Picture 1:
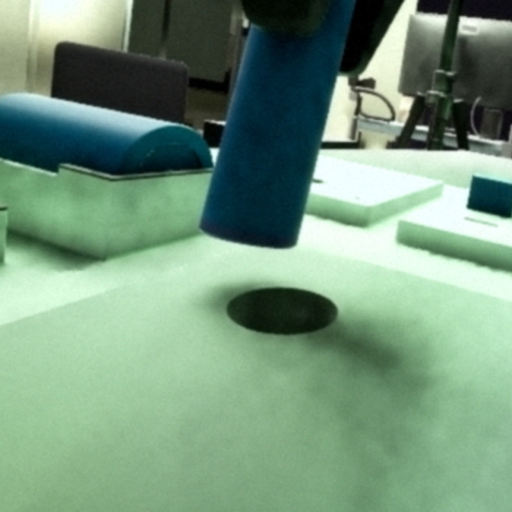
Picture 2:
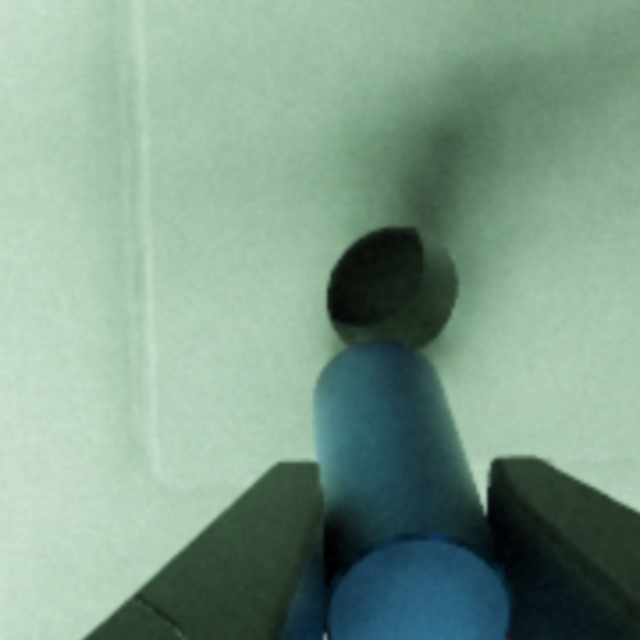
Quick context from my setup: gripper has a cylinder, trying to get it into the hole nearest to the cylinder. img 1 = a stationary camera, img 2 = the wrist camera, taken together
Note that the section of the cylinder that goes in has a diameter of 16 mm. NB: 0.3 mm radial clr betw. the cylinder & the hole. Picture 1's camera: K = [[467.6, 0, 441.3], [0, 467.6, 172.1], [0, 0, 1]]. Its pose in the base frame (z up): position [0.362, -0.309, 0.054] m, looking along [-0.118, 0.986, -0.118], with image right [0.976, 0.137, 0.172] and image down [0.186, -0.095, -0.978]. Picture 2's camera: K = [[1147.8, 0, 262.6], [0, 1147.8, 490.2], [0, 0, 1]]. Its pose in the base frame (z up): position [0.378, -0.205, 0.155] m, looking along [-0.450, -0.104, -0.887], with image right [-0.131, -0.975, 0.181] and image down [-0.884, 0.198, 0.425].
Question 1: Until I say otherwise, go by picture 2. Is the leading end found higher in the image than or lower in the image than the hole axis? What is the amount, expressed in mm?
Lower, 10.9 mm

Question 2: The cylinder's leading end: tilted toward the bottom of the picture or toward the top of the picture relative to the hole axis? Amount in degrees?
Up, 0.3°

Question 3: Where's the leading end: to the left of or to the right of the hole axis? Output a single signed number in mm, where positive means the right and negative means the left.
-3.8
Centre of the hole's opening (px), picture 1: [284, 308]
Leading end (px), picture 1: [248, 238]
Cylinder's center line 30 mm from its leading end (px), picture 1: [291, 71]
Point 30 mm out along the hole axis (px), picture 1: [310, 122]
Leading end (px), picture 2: [377, 400]
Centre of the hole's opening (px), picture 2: [393, 294]
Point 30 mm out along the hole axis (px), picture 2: [476, 374]
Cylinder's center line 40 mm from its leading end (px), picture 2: [407, 561]
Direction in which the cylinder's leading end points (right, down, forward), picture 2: [0.02, -0.44, 0.90]
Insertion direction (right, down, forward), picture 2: [-0.18, -0.42, 0.89]
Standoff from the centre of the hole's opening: 8.1 mm
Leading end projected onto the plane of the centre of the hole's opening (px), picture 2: [360, 378]
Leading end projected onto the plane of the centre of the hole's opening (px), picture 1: [243, 283]

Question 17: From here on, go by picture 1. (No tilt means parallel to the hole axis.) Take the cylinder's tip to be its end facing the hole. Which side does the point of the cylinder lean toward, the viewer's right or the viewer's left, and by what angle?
The viewer's left, 6.2°

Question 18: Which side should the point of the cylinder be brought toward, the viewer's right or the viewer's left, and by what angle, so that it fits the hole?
The viewer's right, 6.2°

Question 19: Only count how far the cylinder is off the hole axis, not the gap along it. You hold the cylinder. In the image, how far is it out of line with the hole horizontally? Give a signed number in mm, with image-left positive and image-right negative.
+7.0 mm

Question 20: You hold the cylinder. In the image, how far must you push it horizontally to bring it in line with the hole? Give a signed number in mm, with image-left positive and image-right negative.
-7.0 mm
